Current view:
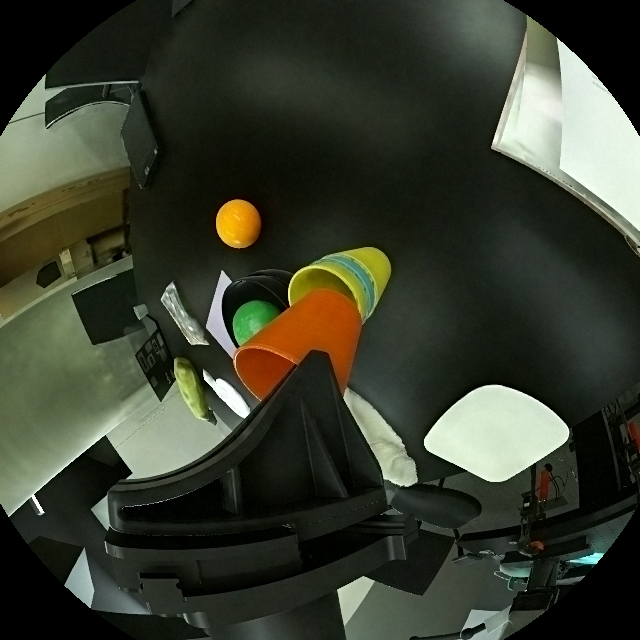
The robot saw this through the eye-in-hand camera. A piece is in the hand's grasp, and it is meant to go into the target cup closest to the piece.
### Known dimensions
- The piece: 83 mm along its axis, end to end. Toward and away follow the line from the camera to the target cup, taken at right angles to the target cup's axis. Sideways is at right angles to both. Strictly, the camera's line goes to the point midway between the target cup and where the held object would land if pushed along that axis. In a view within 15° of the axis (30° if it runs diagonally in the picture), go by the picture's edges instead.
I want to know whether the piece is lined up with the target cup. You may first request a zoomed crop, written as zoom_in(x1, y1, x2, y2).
zoom_in(220, 220, 420, 420)
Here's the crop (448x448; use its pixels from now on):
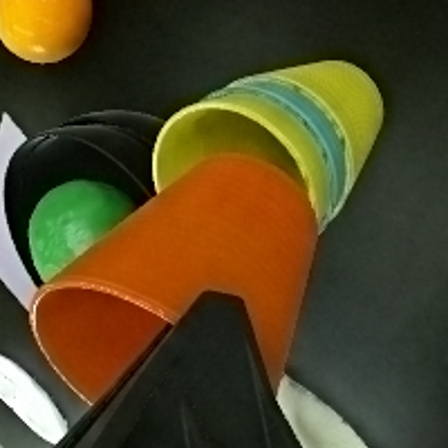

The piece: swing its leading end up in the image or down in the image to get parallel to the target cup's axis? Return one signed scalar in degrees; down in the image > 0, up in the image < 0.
11

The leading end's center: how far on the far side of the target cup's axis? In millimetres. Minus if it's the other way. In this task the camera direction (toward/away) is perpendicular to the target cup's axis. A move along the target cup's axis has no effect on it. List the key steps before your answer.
Leading end at (249, 213), target cup at (228, 194)
Gap along the axis ≈ 11.5 mm
Pushed straight in, it lands at (264, 200)
Its miss has a component of 23.8 px towards the camera
Scale that way ≈ 1.89 px/mm
Offset = 23.8 / 1.89 = 12.6 mm
Answer: -12.6
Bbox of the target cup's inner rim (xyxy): [157, 108, 309, 271]
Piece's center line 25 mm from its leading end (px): (222, 255)
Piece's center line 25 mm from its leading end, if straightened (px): (213, 245)
